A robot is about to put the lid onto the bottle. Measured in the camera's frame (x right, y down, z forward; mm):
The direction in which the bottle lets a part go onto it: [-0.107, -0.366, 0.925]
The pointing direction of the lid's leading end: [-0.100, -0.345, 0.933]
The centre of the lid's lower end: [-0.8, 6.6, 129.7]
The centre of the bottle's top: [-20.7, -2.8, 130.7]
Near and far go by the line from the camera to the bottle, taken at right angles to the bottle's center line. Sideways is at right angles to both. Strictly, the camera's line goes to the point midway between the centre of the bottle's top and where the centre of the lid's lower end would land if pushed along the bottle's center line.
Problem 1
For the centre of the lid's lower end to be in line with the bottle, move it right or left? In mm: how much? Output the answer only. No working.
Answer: left, 19.0 mm
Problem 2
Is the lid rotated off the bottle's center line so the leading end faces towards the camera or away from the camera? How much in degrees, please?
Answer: away, 1°
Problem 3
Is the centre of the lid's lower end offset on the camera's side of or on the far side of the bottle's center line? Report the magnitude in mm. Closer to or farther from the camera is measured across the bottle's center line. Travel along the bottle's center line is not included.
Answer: far side, 9.1 mm
